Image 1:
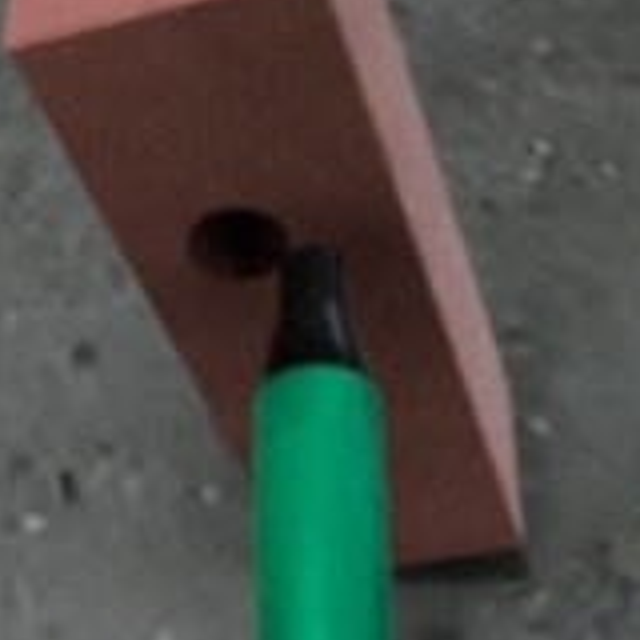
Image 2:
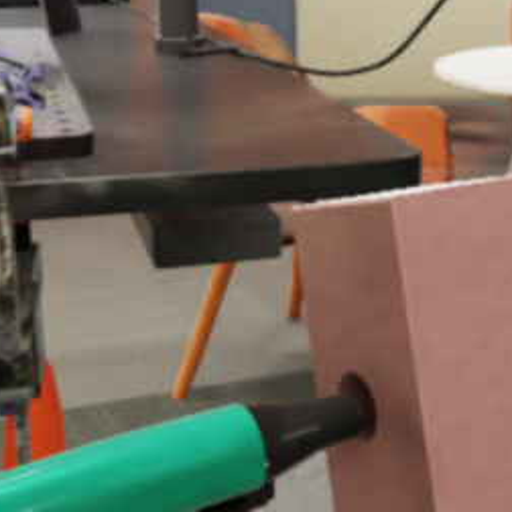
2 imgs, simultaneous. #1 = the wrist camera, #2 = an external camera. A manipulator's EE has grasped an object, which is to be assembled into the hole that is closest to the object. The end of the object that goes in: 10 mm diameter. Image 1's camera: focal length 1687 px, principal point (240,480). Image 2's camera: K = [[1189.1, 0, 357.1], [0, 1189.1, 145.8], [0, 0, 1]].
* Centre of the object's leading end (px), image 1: (312,260)
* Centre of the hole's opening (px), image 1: (238,245)
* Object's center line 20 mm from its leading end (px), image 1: (317,424)
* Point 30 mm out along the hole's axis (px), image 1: (234,485)
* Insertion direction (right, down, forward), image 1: [0.01, -0.82, 0.58]
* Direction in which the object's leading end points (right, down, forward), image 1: [0.00, -0.83, 0.56]
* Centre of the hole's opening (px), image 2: (357,407)
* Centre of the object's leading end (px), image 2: (354,413)
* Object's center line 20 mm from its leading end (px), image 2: (229,451)
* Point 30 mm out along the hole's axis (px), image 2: (173,457)
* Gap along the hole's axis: 5.4 mm
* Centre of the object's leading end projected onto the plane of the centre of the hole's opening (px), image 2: (385,404)
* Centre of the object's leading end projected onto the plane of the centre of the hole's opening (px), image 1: (311,221)
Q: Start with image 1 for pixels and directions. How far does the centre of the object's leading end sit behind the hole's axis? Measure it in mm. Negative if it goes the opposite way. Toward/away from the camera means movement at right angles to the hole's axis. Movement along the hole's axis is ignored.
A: -3.5
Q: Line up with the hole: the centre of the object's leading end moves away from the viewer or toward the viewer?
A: Away
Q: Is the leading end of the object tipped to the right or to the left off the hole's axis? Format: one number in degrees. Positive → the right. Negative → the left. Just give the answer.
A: -1
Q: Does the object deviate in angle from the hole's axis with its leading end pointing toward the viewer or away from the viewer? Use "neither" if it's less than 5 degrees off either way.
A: neither
